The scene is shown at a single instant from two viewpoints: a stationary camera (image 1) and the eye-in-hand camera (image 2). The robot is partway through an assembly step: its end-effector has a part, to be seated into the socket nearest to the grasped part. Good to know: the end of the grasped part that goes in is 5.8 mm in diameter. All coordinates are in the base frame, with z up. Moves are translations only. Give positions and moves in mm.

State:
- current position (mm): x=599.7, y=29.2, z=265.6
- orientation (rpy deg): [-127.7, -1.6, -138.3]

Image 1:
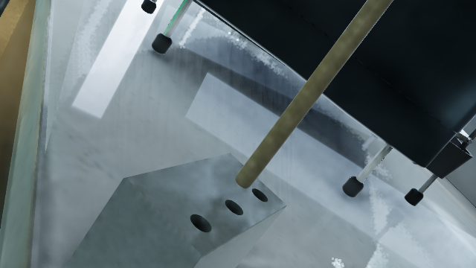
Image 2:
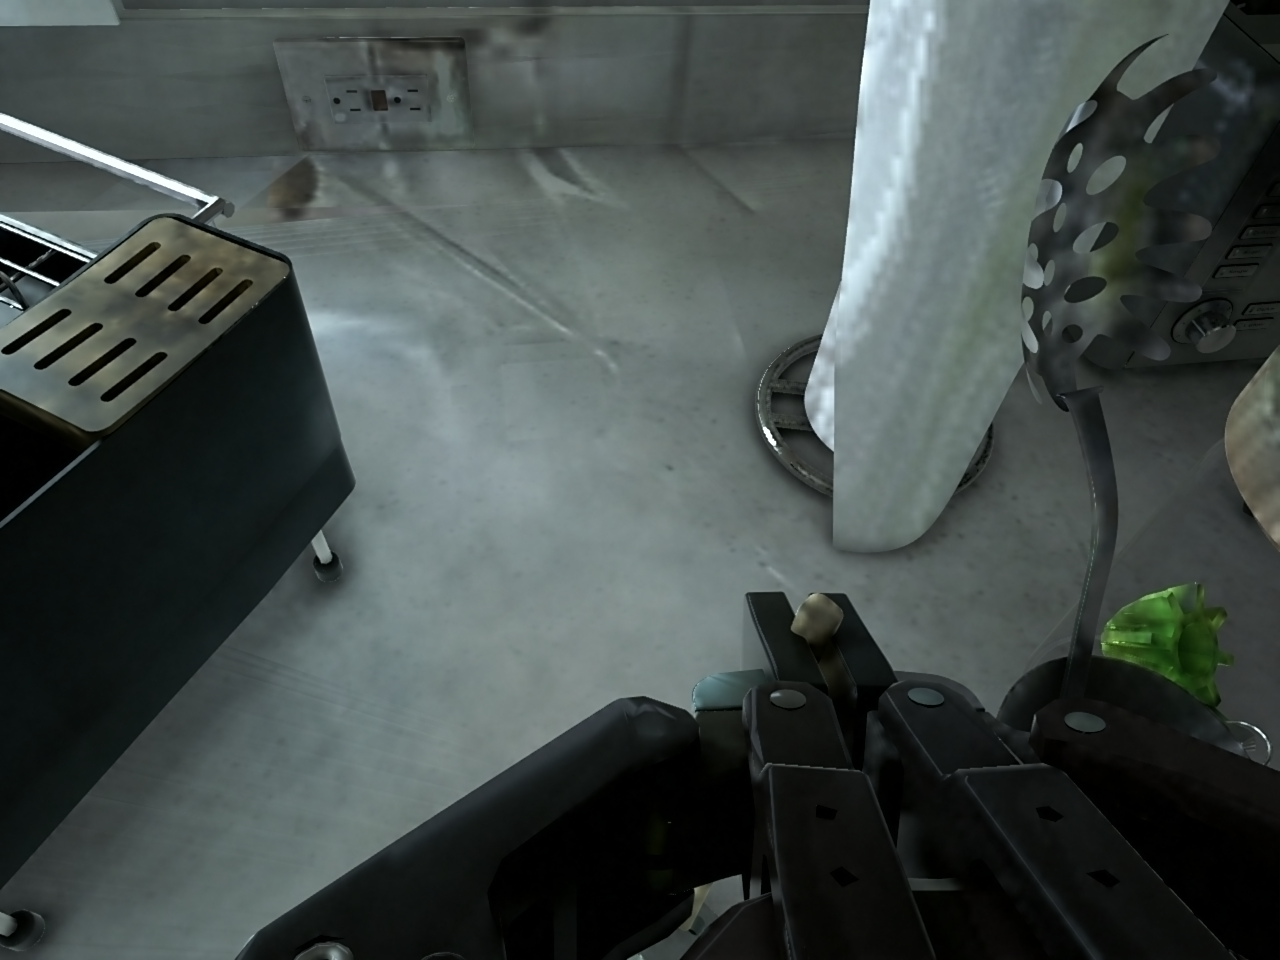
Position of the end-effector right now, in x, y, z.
x=599.7, y=29.2, z=265.6
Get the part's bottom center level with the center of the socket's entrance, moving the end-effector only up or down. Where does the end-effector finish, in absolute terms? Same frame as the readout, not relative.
x=599.7, y=29.2, z=259.7
